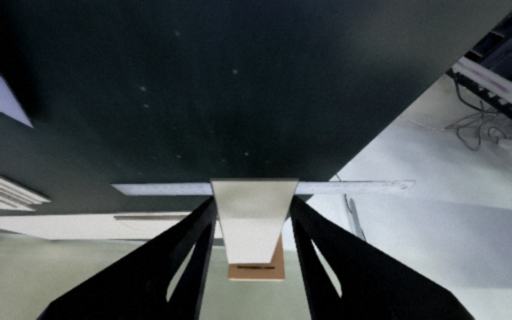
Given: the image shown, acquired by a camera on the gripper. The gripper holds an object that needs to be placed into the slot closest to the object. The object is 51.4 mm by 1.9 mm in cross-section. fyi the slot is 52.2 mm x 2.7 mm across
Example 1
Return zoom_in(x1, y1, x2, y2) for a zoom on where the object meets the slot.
zoom_in(210, 160, 330, 280)
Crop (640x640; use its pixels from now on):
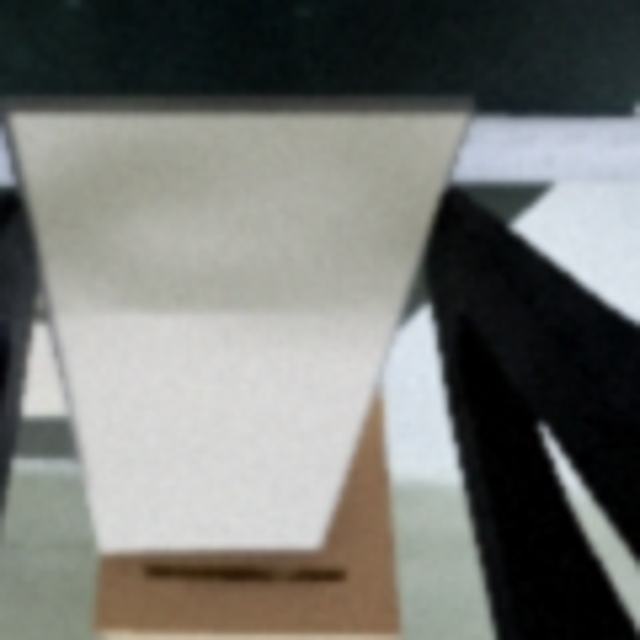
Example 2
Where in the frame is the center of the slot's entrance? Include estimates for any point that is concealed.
(244, 573)
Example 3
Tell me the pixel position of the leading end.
(211, 546)
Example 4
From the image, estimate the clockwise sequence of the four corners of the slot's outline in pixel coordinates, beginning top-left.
(144, 565), (345, 568), (345, 581), (144, 578)
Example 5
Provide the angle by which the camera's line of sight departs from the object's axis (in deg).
15
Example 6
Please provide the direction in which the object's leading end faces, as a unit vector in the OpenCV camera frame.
[-0.05, 0.72, 0.69]
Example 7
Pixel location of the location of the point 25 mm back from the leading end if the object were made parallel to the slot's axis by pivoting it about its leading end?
(206, 531)
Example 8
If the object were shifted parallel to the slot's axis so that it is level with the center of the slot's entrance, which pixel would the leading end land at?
(215, 562)
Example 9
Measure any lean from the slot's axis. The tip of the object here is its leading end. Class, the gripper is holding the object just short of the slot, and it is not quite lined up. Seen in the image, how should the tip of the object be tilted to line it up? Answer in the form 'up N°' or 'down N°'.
up 8°
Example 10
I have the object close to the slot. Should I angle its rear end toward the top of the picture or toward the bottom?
Bottom
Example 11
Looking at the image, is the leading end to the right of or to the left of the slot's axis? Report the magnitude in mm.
7.5 mm left
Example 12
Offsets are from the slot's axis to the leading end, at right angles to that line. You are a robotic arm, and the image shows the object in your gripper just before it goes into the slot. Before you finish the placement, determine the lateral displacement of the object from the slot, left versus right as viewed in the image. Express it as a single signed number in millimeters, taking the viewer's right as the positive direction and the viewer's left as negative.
-7.5 mm
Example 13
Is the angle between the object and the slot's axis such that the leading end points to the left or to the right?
left
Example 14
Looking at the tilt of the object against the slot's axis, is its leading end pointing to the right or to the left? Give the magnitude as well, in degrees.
3° left
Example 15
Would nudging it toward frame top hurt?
Yes
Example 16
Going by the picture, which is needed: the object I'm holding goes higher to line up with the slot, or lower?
lower
